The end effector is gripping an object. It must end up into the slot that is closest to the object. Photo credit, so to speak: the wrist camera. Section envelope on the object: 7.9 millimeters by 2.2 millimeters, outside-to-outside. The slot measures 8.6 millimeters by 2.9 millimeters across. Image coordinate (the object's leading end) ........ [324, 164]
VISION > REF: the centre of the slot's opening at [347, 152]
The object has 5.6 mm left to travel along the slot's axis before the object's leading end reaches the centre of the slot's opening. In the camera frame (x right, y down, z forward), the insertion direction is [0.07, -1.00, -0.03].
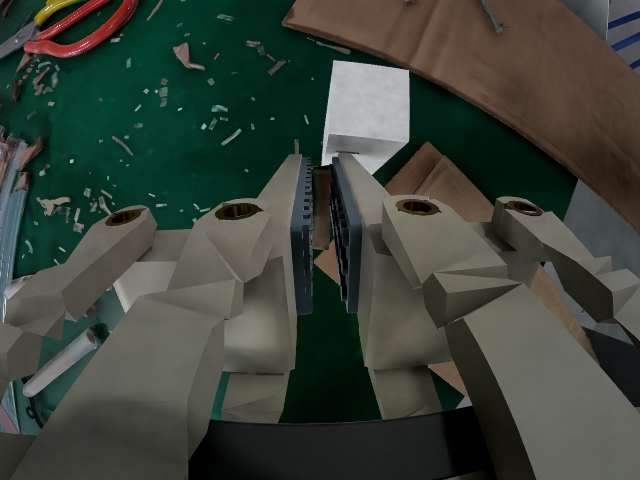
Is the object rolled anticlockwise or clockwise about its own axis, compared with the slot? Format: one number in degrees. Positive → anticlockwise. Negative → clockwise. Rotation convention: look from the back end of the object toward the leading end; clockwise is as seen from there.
16
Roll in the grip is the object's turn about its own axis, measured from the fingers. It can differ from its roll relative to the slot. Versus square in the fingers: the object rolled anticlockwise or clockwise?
Anticlockwise
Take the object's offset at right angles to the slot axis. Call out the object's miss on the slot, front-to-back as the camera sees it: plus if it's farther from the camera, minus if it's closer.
-2.8 mm
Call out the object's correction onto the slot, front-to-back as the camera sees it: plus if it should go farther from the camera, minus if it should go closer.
+2.8 mm
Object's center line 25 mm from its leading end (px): [319, 236]
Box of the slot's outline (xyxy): [335, 150, 359, 154]
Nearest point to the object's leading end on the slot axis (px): [346, 167]
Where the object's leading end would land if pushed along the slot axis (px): [325, 148]
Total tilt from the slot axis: 1°
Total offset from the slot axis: 8.3 mm
